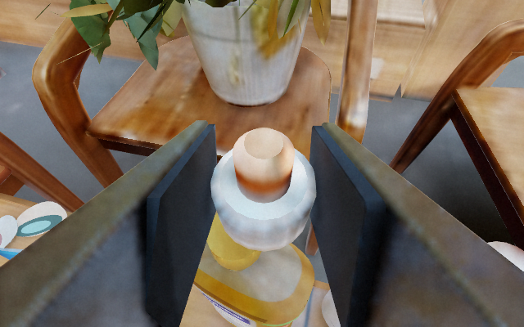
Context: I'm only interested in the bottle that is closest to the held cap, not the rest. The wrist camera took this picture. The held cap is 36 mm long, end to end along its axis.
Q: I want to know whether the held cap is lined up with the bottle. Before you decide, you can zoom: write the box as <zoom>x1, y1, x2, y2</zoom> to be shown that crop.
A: <zoom>150, 87, 390, 327</zoom>
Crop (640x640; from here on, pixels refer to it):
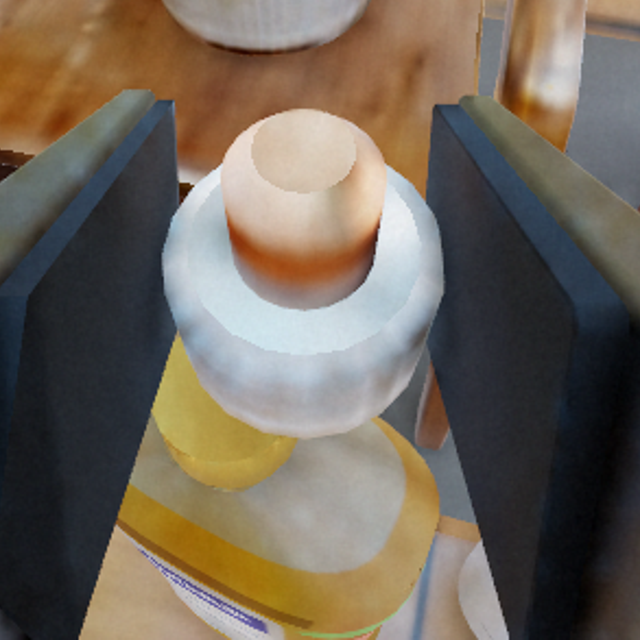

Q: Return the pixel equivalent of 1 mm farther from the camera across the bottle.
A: 5.7

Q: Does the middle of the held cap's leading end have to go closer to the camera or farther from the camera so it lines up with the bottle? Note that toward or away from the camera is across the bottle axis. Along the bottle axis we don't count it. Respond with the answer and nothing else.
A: Farther

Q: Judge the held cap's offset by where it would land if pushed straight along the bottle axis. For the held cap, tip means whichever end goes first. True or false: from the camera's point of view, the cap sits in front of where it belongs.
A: True

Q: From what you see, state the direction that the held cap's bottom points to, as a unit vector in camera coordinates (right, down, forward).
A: [0.01, 0.54, 0.84]

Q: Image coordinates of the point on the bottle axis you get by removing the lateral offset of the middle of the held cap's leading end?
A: (202, 294)

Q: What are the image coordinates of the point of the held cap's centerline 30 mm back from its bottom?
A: (303, 188)

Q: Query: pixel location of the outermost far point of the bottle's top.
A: (218, 319)

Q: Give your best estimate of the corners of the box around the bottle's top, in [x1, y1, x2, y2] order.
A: [150, 318, 300, 462]

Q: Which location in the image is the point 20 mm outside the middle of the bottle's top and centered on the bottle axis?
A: (212, 333)

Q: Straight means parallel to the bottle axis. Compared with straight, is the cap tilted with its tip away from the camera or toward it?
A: It's tilted with its tip away from the camera.

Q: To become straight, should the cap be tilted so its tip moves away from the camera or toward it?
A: It should be tilted so its tip moves toward the camera.

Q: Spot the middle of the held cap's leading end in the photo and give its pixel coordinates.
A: (304, 317)

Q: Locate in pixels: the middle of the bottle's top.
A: (225, 386)

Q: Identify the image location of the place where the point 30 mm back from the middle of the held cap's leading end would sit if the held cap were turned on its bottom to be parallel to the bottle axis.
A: (301, 175)

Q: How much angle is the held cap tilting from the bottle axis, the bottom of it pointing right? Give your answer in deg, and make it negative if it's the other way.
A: 0

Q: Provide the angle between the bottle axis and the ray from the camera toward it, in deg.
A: 23°

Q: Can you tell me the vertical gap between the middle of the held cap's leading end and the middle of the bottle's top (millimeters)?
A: 31.7 mm
